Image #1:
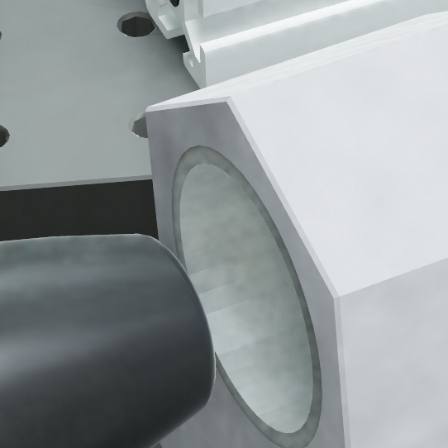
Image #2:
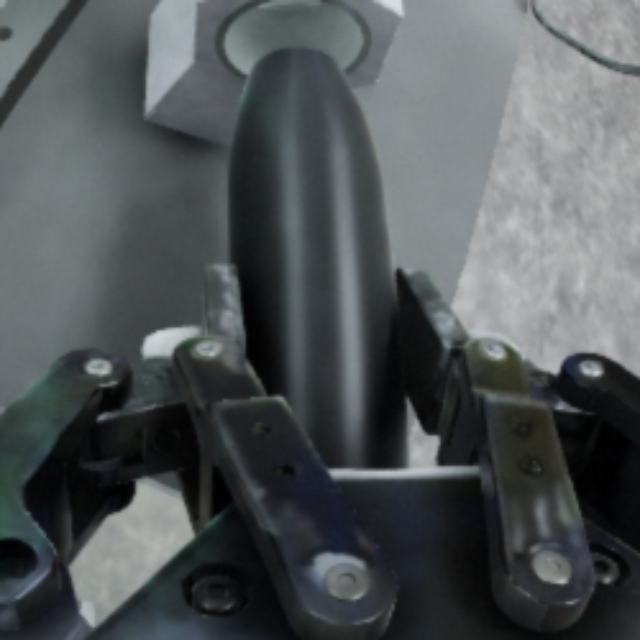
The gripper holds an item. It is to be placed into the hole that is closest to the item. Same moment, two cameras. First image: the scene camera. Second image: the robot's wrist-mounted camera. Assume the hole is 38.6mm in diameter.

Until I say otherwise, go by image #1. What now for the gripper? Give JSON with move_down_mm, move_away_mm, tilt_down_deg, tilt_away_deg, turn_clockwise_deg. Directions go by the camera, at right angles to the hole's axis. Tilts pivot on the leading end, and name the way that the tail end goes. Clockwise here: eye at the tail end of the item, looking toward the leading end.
{"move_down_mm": 0.4, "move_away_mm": 0.0, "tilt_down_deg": 0, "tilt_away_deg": 2, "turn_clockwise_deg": 0}
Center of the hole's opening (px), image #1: (244, 298)
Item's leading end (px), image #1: (177, 319)
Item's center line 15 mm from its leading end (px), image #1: (77, 355)
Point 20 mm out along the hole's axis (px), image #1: (112, 346)
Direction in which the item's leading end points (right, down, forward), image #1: [0.85, -0.31, 0.43]
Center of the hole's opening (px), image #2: (293, 44)
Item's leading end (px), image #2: (294, 72)
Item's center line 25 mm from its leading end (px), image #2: (302, 148)
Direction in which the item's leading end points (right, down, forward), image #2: [0.00, -0.95, 0.31]
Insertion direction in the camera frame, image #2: [0.02, -0.96, 0.29]
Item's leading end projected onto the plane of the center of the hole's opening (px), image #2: (292, 43)
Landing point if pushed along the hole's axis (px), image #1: (243, 295)
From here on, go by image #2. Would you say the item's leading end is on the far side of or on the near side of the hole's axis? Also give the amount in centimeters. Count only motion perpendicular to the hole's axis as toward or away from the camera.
0.04 cm to the near side
